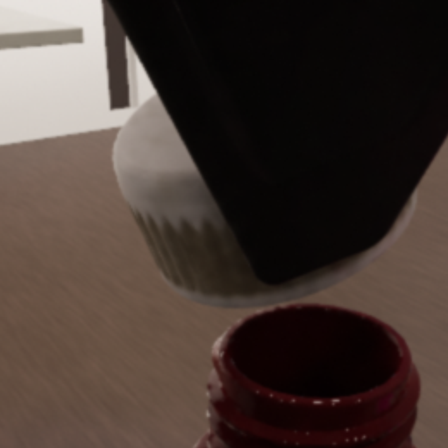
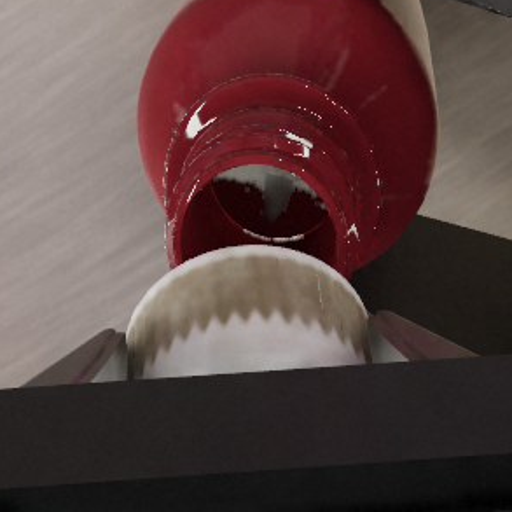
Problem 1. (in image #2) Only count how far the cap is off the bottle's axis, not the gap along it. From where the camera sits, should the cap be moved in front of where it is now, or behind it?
in front
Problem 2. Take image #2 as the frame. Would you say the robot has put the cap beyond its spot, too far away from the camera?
Yes
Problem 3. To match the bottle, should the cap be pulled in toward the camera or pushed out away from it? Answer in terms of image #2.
Pulled in
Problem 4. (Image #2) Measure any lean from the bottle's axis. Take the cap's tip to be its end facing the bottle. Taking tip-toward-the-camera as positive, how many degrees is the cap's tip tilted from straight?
17 degrees
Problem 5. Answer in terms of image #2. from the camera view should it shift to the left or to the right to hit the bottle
to the left
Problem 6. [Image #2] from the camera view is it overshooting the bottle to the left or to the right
to the right
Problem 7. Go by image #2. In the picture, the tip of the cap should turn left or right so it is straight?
right
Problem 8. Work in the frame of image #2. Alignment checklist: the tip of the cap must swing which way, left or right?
right
